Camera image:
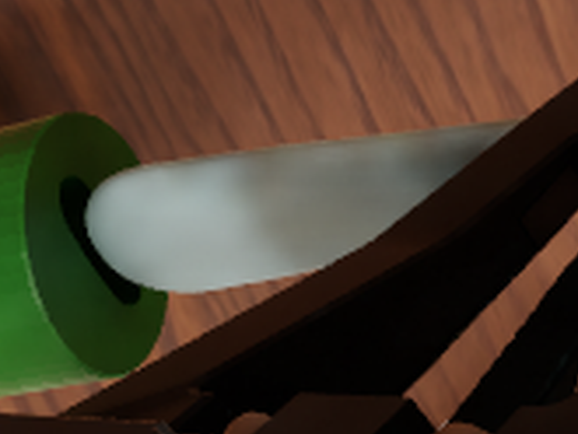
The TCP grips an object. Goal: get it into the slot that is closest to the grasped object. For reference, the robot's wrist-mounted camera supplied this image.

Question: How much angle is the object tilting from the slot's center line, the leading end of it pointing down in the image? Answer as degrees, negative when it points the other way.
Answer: -2

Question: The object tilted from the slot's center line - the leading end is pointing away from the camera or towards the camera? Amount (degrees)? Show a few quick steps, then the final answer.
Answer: If it were straight, the object would be seen about 59° from end-on
It's seen about 49° from end-on
Its rear end leans 59 - 49 = 10° towards the camera, so its leading end points away from the camera
Answer: away, 10 deg
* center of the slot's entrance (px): [101, 242]
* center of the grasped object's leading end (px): [102, 241]
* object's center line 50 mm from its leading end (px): [402, 191]
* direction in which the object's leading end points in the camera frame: [-0.81, 0.18, 0.56]
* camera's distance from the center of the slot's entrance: 21.1 cm
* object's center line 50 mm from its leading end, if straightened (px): [429, 174]
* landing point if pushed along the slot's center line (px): [100, 241]
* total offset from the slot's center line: 0.3 mm
